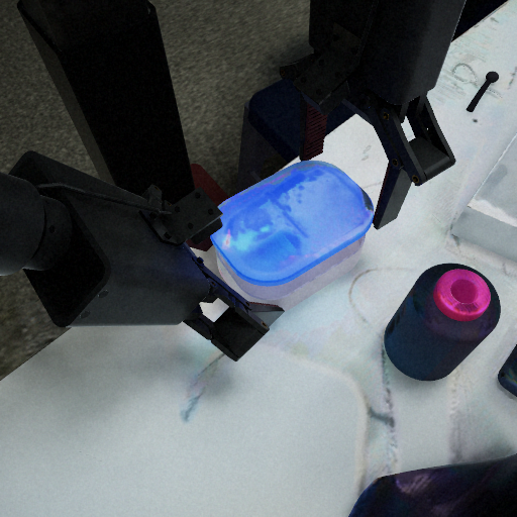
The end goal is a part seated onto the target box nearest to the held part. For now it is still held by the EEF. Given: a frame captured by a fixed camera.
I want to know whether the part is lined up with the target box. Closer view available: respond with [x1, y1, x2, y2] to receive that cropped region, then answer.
[130, 140, 380, 390]
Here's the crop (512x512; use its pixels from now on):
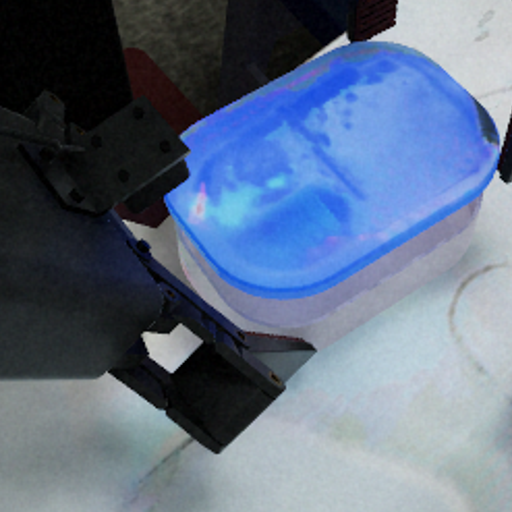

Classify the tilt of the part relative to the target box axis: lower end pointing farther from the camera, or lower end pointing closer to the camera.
closer

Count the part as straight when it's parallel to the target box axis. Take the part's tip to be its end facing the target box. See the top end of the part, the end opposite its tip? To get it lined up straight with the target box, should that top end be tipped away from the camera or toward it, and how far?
Toward the camera, 5 degrees.

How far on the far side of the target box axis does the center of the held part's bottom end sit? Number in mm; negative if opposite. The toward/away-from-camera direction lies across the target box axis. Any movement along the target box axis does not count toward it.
0.8

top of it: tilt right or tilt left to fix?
right

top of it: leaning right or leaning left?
left

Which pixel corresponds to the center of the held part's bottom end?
(330, 164)

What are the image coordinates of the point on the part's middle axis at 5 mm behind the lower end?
(330, 156)

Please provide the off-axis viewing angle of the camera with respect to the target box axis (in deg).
31

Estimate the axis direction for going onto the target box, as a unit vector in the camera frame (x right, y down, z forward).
[0.02, 0.48, 0.88]

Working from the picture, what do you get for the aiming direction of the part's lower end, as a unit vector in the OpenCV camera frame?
[0.06, 0.55, 0.83]

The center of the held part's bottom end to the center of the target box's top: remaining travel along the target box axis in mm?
24.7 mm

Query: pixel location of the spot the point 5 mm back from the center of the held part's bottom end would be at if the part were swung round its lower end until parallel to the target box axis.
(331, 157)

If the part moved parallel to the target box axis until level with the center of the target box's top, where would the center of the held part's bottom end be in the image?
(328, 195)
